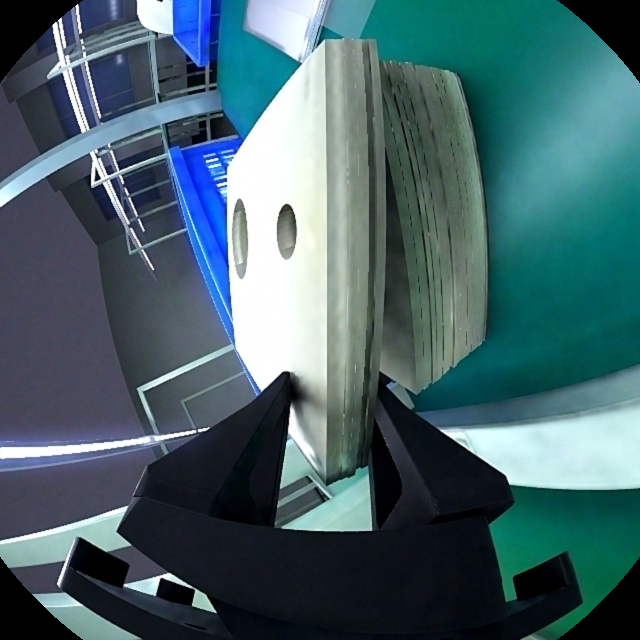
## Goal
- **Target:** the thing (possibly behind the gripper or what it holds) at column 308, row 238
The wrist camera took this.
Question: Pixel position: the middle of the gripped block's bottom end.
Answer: [283, 252]
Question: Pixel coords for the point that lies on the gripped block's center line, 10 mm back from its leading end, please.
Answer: [266, 253]
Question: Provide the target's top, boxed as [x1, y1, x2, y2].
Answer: [246, 57, 417, 395]
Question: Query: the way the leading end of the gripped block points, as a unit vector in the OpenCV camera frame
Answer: [0.89, -0.13, 0.44]
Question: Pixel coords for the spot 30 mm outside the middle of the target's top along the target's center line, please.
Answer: [267, 252]
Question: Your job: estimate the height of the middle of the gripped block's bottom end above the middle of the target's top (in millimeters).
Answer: 25.9
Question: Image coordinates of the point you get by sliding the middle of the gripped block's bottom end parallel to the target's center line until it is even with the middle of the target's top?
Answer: [322, 239]
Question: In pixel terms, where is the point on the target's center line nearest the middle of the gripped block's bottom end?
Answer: [273, 250]
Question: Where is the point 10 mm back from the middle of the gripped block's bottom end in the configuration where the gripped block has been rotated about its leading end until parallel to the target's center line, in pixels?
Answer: [267, 258]
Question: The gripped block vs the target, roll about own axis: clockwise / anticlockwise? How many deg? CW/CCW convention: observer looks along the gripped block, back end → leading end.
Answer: 2° anticlockwise
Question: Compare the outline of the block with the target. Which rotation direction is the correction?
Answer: Clockwise
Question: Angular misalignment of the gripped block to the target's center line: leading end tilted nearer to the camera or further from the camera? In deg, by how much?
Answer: 2° further
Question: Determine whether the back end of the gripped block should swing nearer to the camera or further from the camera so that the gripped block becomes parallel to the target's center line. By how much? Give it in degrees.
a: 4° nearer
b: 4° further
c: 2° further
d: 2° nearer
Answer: c
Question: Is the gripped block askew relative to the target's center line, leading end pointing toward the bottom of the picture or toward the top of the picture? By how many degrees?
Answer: 16° down
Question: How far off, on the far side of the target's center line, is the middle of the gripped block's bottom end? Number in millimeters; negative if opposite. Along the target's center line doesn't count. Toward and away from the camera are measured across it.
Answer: -17.7
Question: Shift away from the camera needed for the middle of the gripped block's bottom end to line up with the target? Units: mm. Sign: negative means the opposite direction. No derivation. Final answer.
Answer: 17.7
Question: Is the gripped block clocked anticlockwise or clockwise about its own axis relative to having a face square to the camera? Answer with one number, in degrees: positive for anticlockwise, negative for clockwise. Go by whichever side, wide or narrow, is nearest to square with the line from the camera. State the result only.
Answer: -2
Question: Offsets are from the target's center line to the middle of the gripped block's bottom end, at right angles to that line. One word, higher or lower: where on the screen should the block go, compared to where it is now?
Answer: higher
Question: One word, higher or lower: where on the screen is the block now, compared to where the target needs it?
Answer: lower
